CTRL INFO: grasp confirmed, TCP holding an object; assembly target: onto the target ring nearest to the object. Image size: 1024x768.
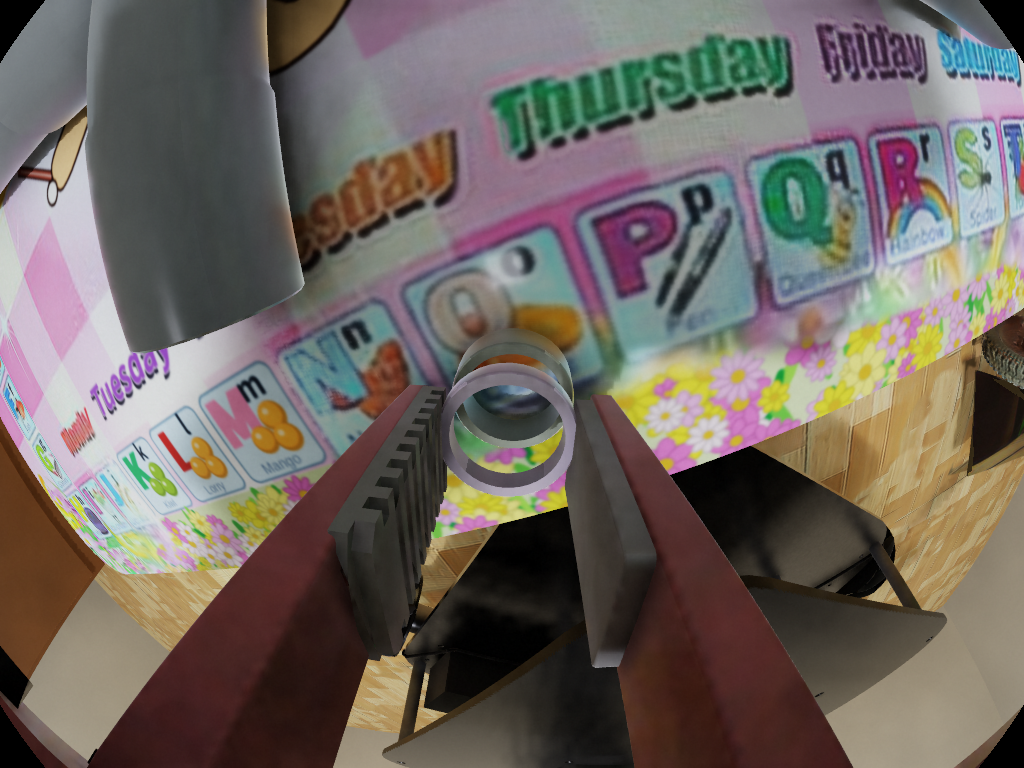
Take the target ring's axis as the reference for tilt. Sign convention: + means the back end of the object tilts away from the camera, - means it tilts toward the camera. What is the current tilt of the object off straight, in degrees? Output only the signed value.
-7
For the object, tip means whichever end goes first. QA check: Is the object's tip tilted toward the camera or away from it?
The tip is tilted 7° away from the camera.
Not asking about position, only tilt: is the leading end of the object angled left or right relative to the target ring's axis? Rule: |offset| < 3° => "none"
none
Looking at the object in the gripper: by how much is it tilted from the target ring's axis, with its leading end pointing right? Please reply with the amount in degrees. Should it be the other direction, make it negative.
0
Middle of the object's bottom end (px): x=508, y=426
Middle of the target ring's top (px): x=512, y=400
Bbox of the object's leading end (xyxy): [441, 362, 576, 483]
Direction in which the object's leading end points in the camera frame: [0.03, -0.35, 0.94]
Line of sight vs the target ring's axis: 30°
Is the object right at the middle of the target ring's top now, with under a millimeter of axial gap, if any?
No
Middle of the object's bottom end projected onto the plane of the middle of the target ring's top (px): x=510, y=398
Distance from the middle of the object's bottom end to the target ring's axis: 0.5 mm
